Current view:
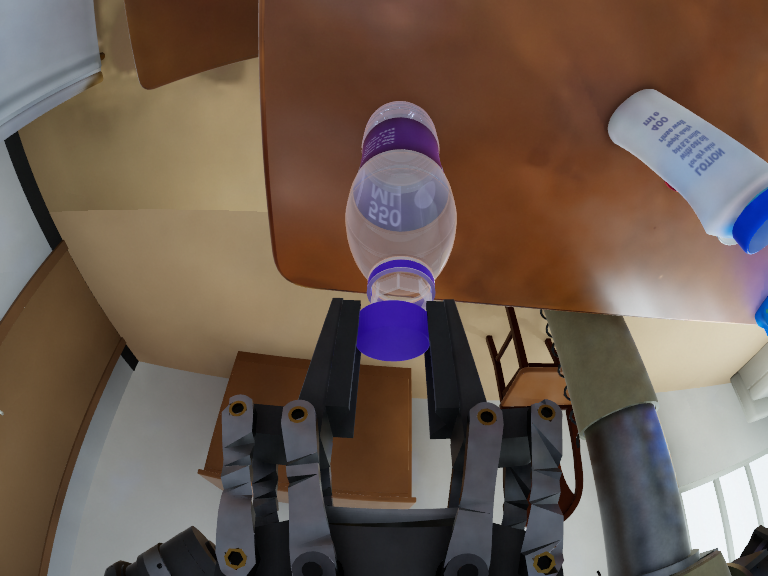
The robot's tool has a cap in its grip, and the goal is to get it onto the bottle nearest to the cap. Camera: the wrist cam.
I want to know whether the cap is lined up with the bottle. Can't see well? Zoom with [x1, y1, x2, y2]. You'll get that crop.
[310, 260, 460, 410]
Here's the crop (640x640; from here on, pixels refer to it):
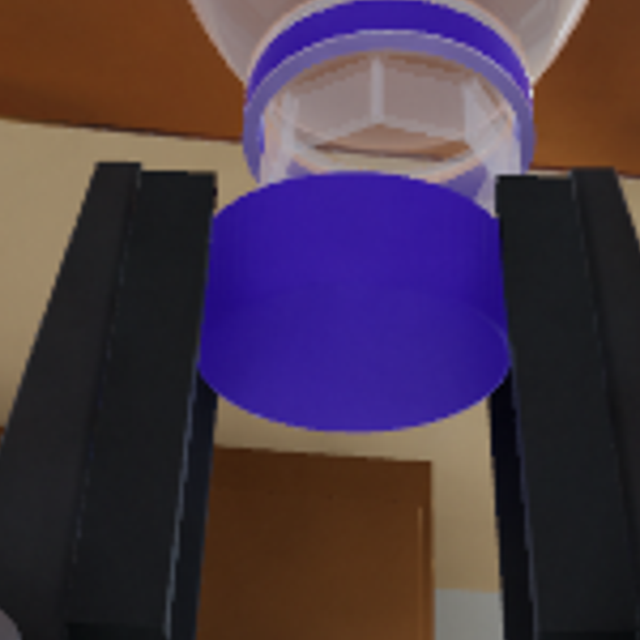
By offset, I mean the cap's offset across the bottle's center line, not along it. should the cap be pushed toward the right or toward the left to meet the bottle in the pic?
toward the right
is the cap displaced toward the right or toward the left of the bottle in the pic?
toward the left
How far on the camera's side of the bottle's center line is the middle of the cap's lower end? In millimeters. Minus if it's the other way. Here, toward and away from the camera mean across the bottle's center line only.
-3.6
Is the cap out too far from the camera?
Yes
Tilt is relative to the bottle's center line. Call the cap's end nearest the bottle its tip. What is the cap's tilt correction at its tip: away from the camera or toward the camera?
The tip needs 6.3° away from the camera.
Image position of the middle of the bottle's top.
[388, 207]
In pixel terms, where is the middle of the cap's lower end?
[354, 264]
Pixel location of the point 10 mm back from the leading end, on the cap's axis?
[353, 349]
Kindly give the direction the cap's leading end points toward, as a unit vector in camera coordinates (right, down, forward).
[0.02, -0.78, 0.62]
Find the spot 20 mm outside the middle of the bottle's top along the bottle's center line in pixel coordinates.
[387, 367]
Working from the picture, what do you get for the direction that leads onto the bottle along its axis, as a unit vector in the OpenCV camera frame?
[0.04, -0.71, 0.70]
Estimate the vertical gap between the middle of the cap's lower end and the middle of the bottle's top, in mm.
4.7 mm
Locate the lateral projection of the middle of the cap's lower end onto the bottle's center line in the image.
[388, 242]
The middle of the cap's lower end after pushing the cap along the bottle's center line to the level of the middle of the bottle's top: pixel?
[355, 230]
